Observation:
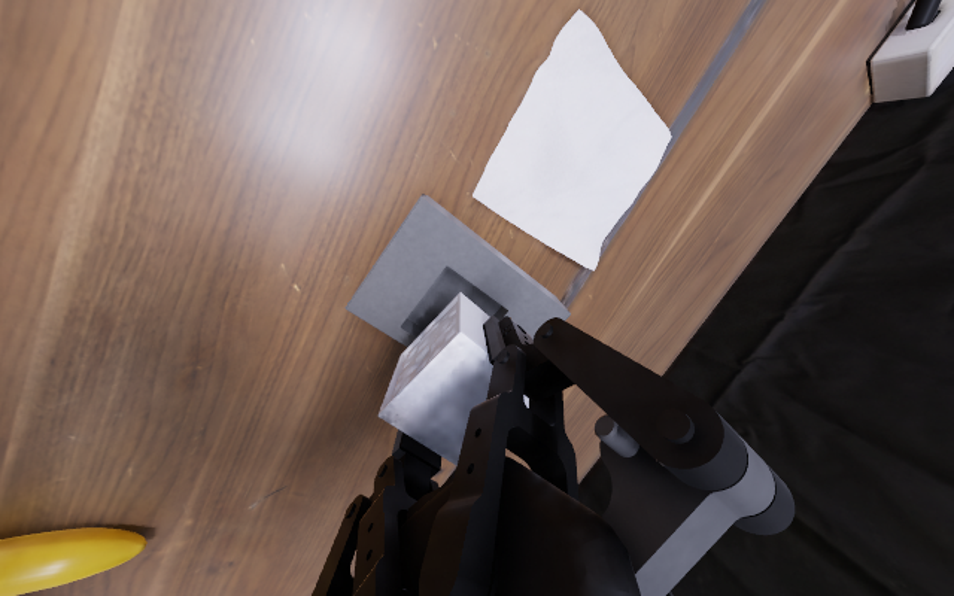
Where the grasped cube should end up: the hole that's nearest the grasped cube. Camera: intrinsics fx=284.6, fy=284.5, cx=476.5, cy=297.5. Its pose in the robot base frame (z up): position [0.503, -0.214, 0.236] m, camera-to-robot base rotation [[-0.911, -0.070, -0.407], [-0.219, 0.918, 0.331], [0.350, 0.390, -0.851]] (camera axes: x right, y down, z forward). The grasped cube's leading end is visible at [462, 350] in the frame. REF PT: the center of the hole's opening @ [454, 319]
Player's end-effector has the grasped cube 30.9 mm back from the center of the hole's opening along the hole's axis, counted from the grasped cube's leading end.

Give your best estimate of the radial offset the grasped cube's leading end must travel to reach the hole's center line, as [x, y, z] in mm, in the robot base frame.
[6.4, -5.2, -2.1]
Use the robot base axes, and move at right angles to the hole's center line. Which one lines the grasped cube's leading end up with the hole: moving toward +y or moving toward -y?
-y
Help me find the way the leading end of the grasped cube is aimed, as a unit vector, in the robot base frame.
[-0.31, 0.02, -0.95]
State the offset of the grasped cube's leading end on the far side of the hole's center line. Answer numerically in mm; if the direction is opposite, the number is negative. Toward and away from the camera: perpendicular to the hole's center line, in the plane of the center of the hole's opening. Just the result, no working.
6.3
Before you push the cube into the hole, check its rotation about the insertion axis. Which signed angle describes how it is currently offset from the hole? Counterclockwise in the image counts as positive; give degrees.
-5°
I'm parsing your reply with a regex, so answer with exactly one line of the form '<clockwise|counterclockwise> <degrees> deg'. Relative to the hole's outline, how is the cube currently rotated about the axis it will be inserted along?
clockwise 5 deg
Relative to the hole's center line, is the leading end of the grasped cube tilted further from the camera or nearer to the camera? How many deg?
1 deg further
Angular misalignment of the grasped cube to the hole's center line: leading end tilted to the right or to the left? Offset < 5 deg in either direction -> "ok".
ok
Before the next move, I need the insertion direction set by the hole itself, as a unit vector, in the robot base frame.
[-0.31, 0.00, -0.95]
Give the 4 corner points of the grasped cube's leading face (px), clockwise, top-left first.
[460, 291], [523, 345], [463, 401], [400, 355]
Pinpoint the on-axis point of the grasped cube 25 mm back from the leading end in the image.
[462, 374]
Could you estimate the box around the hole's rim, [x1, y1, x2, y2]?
[399, 265, 509, 365]
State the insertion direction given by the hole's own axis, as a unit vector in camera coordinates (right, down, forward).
[-0.05, -0.35, 0.94]
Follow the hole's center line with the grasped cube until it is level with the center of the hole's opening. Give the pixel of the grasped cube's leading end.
[462, 327]
